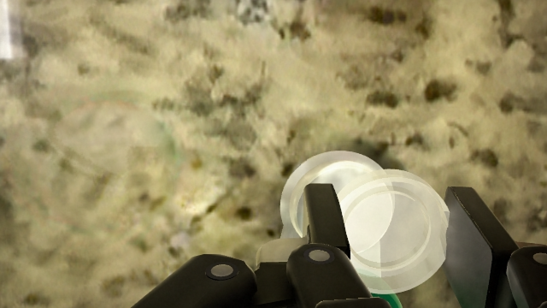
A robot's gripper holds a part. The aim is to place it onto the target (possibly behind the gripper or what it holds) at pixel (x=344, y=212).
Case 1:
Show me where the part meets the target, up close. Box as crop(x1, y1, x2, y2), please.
crop(210, 8, 510, 308)
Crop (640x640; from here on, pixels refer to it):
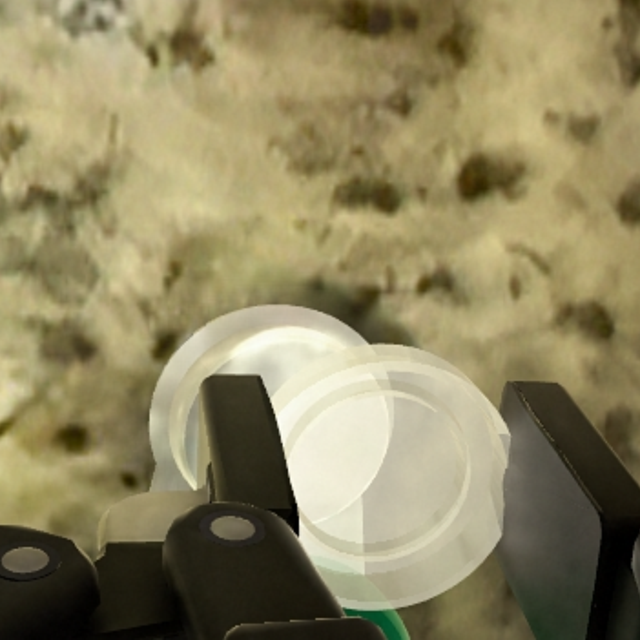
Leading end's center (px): (371, 463)
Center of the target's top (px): (285, 436)
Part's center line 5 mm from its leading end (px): (379, 481)
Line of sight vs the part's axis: 28 degrees
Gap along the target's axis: 6.1 mm
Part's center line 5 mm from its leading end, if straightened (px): (383, 475)
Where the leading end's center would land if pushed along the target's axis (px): (357, 449)

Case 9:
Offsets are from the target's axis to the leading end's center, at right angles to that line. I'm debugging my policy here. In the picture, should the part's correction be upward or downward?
Upward

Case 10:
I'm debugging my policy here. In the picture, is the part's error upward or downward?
Downward

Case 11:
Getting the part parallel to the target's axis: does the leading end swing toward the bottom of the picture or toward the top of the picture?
Down

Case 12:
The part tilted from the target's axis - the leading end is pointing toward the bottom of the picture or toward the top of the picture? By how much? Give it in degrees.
Up, 9 degrees

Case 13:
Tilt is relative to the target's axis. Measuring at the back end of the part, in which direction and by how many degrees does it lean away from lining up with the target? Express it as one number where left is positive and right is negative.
+5°

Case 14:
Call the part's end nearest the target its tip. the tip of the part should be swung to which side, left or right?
left
